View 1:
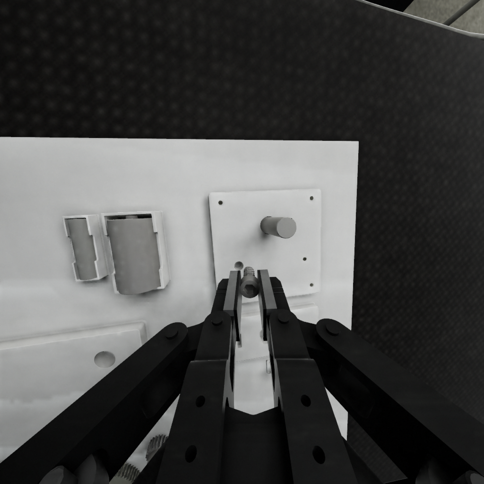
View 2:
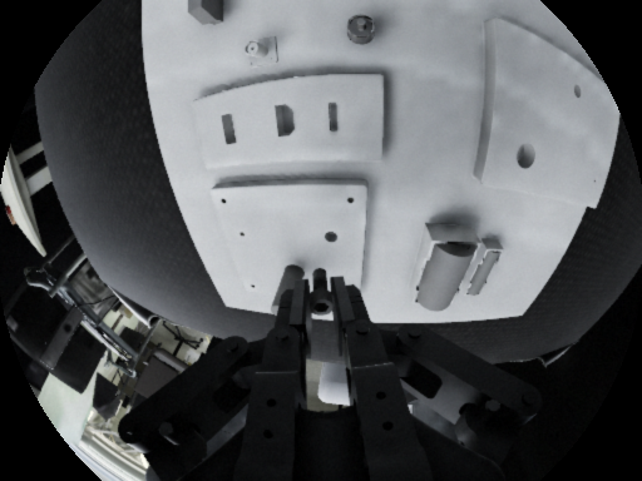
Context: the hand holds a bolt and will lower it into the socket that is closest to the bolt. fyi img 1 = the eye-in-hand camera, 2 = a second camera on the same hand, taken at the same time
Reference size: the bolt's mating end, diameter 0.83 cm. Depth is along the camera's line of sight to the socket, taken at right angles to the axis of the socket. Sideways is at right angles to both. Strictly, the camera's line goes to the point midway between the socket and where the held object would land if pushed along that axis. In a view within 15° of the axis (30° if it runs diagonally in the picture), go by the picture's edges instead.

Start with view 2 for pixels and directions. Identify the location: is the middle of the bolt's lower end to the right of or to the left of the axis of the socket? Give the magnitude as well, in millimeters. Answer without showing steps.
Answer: Left, 2.8 mm

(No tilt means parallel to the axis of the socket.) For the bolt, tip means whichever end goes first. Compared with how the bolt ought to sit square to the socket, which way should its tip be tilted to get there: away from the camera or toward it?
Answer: Toward it

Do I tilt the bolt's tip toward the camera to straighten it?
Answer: Yes.

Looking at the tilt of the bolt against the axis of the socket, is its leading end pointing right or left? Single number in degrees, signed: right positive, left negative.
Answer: -10

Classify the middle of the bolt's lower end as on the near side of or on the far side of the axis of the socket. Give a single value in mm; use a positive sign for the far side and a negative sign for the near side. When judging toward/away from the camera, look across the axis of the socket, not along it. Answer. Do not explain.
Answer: +5.0

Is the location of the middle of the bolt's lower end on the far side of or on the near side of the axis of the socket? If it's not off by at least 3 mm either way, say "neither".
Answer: Far side
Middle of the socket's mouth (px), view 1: (238, 266)
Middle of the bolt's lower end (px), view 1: (248, 271)
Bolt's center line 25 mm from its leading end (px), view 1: (249, 286)
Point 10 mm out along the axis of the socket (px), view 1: (240, 269)
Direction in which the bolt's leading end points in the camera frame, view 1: [0.02, -0.24, 0.97]
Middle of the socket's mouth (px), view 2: (331, 237)
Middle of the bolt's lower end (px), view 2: (319, 273)
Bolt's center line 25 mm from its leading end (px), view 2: (321, 303)
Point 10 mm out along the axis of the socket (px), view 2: (329, 245)
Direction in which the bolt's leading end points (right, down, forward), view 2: [-0.04, -0.51, 0.86]
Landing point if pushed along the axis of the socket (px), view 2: (326, 241)
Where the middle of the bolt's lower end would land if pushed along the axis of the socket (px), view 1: (242, 261)

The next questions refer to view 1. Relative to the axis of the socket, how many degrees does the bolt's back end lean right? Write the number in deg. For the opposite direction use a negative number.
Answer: -12
